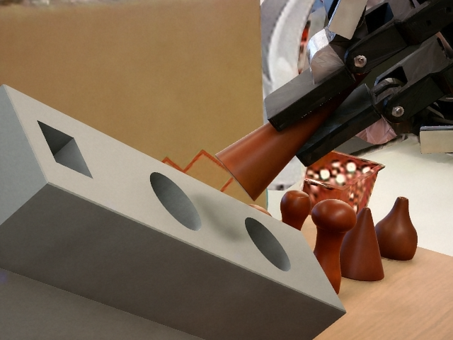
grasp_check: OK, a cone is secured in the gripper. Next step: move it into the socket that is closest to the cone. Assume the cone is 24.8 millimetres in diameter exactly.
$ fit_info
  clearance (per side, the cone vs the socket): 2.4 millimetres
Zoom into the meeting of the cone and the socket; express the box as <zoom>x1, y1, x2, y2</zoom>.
<zoom>100, 40, 370, 310</zoom>
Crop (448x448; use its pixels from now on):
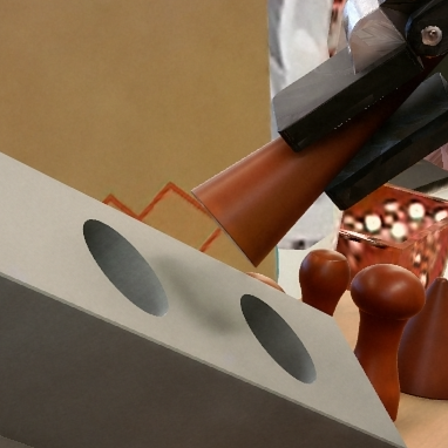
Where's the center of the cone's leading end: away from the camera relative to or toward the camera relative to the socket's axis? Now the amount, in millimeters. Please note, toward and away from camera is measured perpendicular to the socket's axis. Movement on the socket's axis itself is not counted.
Away, 17 mm
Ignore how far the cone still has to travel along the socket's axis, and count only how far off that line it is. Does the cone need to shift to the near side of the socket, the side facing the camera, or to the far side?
near
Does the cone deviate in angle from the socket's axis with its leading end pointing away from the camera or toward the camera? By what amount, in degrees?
Toward, 18 degrees
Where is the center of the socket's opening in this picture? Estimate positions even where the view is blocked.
(126, 267)
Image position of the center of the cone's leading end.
(222, 229)
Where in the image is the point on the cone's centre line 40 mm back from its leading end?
(347, 124)
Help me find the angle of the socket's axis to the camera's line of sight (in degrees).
71 degrees
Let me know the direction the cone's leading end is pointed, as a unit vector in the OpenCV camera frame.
[-0.77, 0.64, -0.02]
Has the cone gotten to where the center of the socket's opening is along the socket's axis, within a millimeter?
No
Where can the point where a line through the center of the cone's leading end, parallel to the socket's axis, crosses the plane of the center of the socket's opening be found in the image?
(165, 278)
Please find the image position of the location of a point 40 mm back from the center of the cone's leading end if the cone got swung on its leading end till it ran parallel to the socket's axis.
(344, 126)
